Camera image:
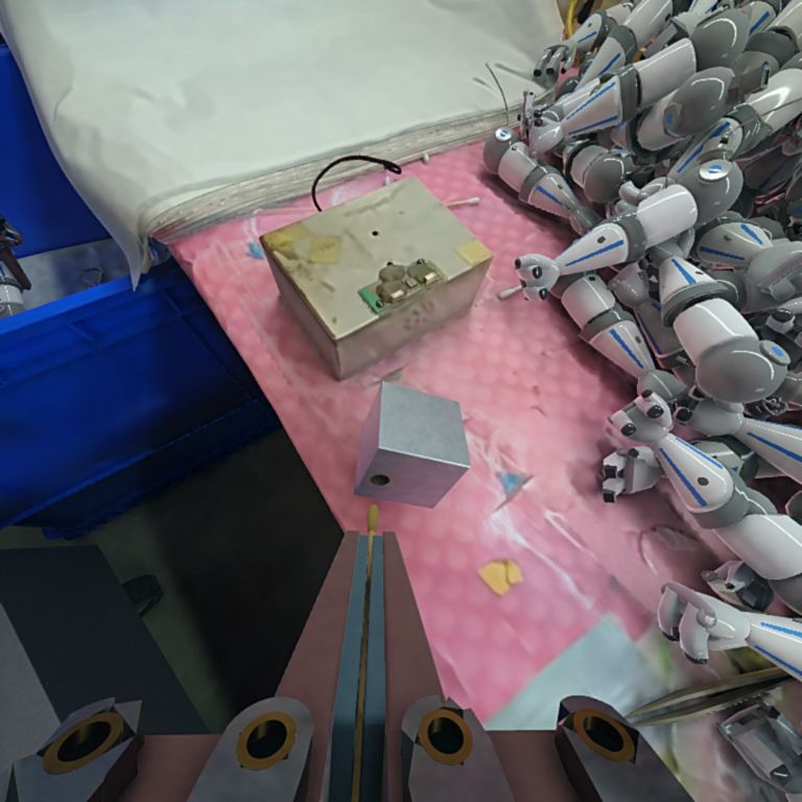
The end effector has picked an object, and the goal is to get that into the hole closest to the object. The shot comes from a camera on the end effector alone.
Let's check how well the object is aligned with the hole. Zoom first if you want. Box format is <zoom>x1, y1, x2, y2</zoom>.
<zoom>280, 410, 450, 580</zoom>
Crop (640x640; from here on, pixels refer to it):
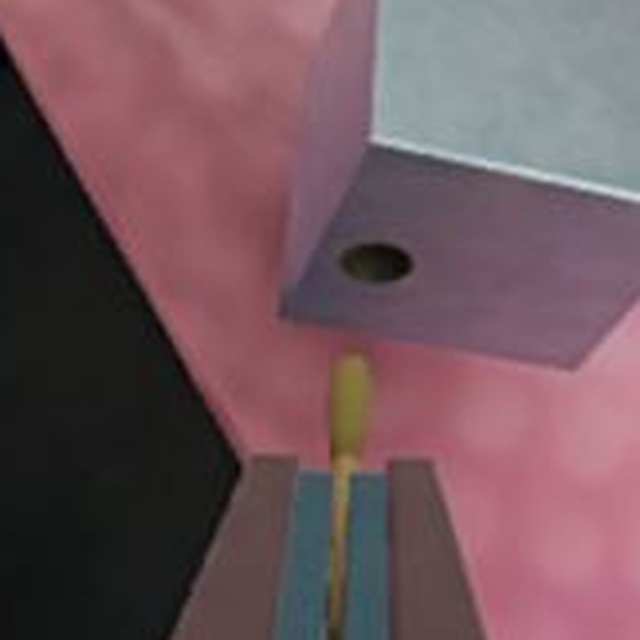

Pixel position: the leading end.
[352, 360]

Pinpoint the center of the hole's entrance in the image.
[376, 263]

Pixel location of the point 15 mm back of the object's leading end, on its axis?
[344, 477]

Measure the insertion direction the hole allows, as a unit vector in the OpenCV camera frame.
[0.00, -0.70, 0.71]

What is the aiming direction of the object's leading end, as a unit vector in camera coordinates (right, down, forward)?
[-0.02, -0.48, 0.88]

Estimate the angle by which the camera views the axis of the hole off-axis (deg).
58

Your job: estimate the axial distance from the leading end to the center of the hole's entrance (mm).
15.7

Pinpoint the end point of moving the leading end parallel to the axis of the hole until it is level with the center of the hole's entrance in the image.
[359, 236]

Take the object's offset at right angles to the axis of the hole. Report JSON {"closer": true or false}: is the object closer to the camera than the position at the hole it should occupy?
{"closer": true}

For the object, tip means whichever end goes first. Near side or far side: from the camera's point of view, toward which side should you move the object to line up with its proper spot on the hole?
Far side

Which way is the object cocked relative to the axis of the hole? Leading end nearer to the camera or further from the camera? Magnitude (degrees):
16 degrees further

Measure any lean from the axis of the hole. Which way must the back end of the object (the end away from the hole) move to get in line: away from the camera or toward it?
Away from the camera
